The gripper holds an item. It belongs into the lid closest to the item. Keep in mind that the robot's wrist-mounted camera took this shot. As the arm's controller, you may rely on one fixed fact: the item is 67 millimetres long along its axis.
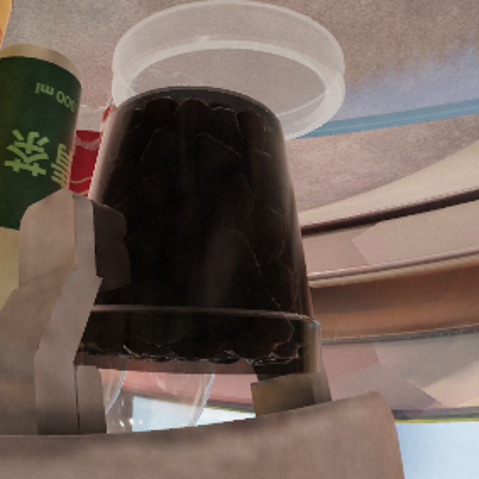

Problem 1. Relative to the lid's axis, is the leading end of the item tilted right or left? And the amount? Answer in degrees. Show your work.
Leading end at (194, 132)
50 mm back along its center line: (188, 308)
If it were straight, that would be at (188, 309)
The difference has a component of 0.7 px right
At about 3.94 px/mm, that's 0.7 / 3.94 = 0.2 mm
Its rear end leans asin(0.2 / 50) = 0° that way
Final answer: 0°
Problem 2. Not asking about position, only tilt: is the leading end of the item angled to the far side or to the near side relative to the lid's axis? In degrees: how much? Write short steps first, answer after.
If it were straight, the item would be seen about 66° from end-on
It's seen about 62° from end-on
Its rear end leans 66 - 62 = 4° to the near side, so its leading end points to the far side
Final answer: Far side, 4°
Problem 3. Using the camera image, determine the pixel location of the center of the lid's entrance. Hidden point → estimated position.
(228, 104)
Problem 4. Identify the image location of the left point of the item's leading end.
(107, 130)
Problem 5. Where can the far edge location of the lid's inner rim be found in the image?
(224, 143)
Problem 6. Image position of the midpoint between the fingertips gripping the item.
(179, 243)
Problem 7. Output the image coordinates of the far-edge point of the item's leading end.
(196, 167)
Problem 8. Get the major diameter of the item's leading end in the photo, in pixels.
176 px
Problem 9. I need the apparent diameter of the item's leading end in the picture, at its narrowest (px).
83 px
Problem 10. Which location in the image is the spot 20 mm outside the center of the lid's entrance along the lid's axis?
(227, 168)
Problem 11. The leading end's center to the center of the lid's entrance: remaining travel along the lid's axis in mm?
9.1 mm
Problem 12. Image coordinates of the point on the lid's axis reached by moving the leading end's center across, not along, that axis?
(228, 132)
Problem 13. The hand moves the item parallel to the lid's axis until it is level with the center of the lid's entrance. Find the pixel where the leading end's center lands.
(195, 104)
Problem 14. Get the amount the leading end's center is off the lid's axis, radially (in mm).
9.6 mm
